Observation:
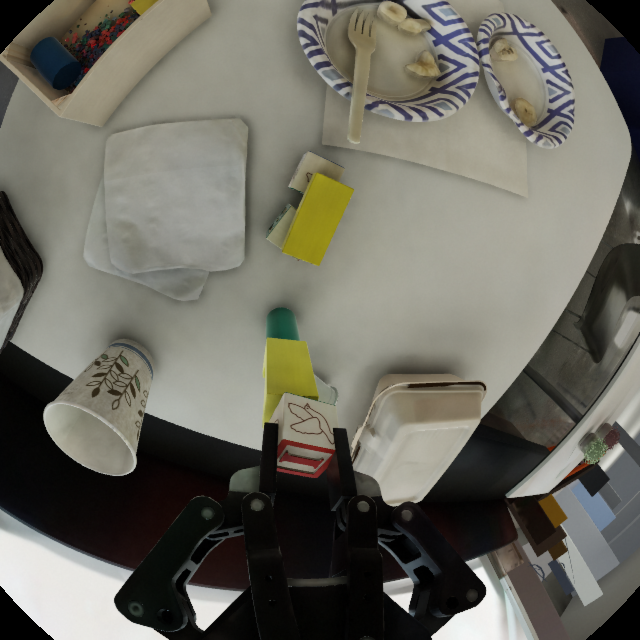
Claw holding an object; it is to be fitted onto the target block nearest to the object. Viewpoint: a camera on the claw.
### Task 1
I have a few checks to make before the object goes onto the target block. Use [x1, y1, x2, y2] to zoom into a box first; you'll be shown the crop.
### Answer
[240, 360, 360, 480]
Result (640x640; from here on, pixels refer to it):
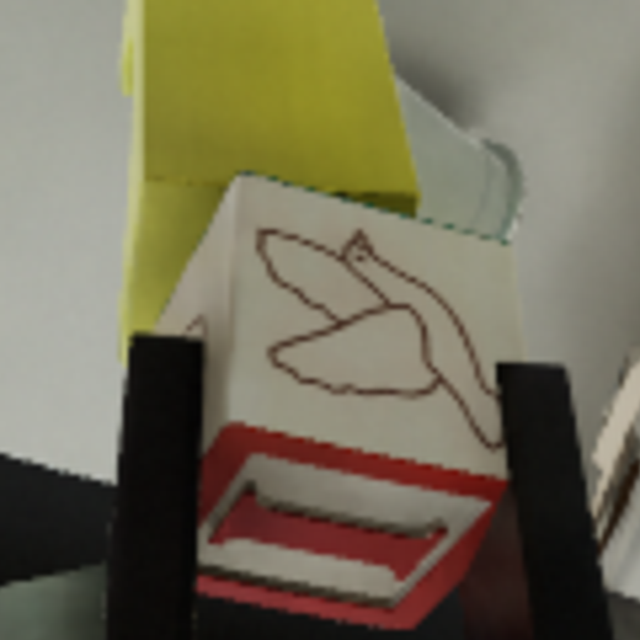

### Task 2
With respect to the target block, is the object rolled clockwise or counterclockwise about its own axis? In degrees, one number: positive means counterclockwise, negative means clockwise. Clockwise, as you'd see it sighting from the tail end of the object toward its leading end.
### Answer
-12

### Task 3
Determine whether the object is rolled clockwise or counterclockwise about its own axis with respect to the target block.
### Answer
clockwise

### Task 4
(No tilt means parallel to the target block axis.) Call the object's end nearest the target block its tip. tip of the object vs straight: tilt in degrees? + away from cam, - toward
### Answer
-4°

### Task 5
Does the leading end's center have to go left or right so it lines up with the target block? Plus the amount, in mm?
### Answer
left, 6.2 mm

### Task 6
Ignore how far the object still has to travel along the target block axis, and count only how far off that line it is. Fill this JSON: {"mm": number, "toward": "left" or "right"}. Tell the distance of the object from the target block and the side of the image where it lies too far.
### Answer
{"mm": 6.2, "toward": "right"}

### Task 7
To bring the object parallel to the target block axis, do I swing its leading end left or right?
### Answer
left

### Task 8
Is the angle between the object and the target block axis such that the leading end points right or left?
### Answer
right

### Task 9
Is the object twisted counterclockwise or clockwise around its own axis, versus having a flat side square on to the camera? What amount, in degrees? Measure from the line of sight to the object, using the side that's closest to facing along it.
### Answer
clockwise, 22°
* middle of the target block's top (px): (265, 288)
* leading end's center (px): (325, 295)
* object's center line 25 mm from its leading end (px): (327, 497)
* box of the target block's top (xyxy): [117, 178, 425, 381]
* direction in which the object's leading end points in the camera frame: [-0.05, -0.52, 0.85]
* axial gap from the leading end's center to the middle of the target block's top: 5.1 mm
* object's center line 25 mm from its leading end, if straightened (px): (356, 484)
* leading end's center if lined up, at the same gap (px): (269, 322)
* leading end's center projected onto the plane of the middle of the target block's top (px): (319, 262)
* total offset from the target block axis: 6.9 mm
